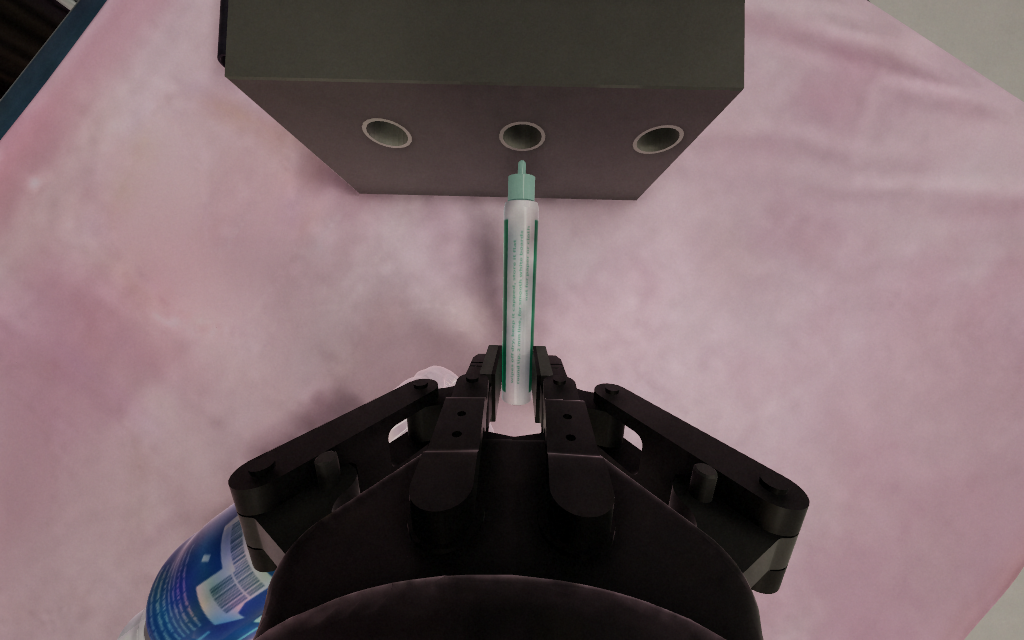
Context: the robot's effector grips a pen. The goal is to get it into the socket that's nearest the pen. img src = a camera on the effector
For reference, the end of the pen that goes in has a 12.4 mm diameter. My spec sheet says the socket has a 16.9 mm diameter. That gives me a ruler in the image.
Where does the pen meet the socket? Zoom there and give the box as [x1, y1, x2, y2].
[430, 120, 590, 280]
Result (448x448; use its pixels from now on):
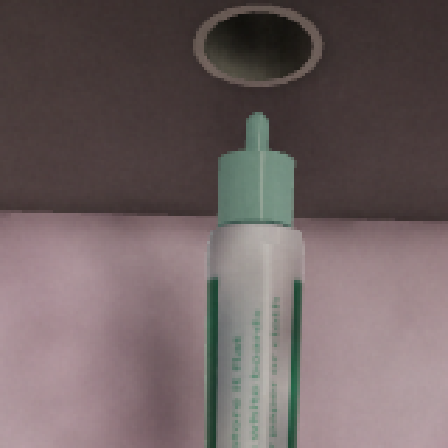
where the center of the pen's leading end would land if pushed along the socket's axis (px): (258, 71)
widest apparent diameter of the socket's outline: 109 px
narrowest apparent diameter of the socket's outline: 69 px
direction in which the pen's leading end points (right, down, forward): [0.02, -0.98, -0.19]
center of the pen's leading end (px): (257, 112)
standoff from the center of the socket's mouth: 7 mm
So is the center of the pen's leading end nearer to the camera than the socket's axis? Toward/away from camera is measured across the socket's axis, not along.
no
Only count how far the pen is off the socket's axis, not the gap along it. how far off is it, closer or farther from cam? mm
farther, 6 mm
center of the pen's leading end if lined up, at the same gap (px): (257, 92)
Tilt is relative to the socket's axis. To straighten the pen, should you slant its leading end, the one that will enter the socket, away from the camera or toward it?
away
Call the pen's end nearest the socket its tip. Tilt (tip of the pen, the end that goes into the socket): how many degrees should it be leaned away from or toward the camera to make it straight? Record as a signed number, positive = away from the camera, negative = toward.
12.7°
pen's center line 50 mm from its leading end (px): (250, 422)
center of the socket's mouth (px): (258, 48)
